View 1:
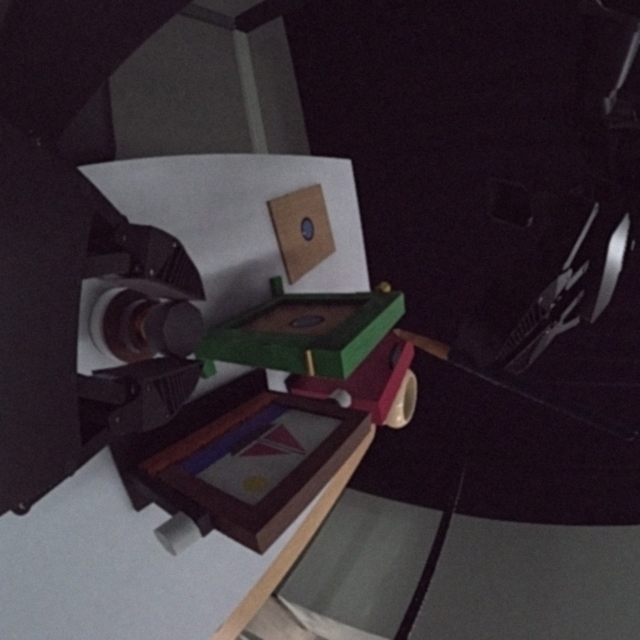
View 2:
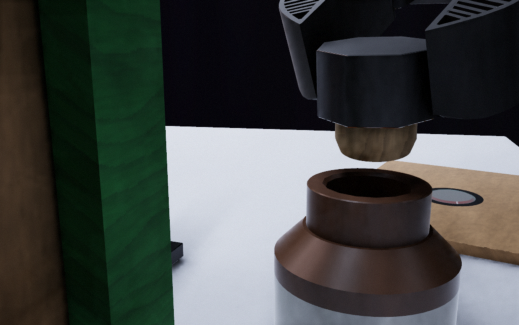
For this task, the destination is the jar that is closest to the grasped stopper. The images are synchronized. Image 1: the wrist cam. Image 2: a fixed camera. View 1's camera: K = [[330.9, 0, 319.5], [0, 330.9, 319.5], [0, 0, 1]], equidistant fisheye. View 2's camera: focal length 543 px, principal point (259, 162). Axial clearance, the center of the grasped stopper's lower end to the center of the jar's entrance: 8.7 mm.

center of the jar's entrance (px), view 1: (151, 327)
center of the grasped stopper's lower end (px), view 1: (153, 327)
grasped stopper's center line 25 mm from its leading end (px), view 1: (180, 329)
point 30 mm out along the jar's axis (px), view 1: (177, 329)
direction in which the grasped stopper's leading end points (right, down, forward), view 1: [-0.92, -0.02, 0.40]
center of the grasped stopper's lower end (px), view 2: (375, 150)
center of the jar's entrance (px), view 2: (368, 183)
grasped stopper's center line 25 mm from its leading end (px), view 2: (376, 60)
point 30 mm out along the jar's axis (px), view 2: (373, 74)
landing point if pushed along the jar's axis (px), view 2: (373, 180)
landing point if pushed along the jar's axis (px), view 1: (146, 327)

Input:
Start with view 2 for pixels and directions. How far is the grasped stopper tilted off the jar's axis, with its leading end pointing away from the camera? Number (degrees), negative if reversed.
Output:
7

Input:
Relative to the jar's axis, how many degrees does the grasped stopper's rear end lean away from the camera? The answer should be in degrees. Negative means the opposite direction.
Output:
-7

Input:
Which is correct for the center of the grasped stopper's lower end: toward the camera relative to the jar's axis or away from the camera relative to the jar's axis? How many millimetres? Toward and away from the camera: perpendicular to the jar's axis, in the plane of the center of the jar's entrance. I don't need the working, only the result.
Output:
away, 3.2 mm

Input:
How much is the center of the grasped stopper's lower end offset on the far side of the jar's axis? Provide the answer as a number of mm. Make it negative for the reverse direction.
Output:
3.2

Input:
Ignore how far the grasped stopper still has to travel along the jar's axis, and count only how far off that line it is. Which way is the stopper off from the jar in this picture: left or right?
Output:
right

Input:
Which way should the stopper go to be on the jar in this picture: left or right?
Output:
left

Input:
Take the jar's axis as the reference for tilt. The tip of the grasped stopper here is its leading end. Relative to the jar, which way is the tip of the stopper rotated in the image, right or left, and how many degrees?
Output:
Right, 2 degrees

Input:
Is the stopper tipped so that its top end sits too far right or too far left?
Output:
left

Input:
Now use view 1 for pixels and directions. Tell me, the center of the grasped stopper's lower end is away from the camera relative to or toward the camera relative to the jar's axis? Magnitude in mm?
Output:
toward, 3.5 mm

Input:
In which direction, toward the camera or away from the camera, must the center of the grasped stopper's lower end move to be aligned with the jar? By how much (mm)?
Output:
away, 3.5 mm
